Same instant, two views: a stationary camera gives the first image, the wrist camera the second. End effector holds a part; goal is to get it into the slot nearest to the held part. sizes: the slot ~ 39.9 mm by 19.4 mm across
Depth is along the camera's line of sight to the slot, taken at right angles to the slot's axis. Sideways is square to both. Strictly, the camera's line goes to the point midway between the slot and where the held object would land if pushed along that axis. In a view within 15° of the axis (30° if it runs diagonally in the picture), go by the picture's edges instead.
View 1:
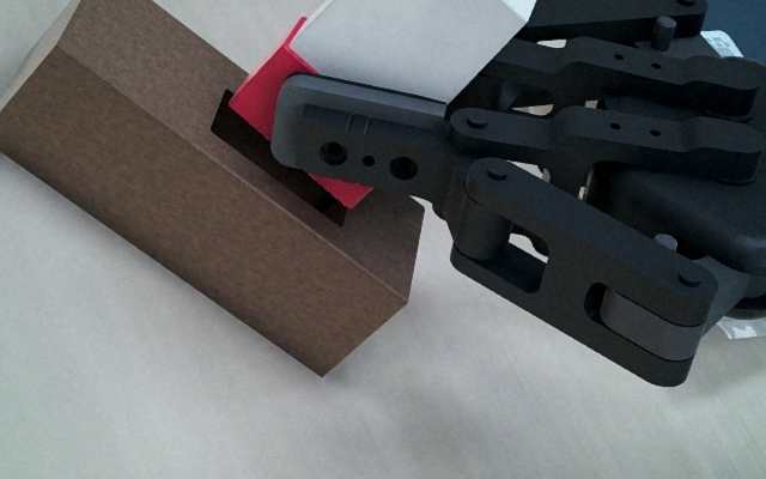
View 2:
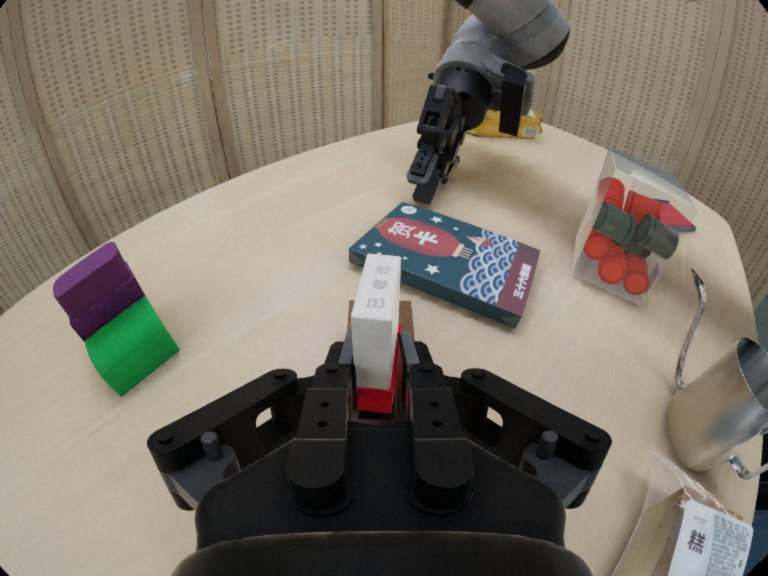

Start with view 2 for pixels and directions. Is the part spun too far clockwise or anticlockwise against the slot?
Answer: clockwise

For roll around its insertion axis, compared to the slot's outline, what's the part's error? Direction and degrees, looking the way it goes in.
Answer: Clockwise 8°

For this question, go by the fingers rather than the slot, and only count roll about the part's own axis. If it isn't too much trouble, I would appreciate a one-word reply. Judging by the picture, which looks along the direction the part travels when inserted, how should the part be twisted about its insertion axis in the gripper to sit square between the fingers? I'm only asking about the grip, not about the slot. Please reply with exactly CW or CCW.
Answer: CCW

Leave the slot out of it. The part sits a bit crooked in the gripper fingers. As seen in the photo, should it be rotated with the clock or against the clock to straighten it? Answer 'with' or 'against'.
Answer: against
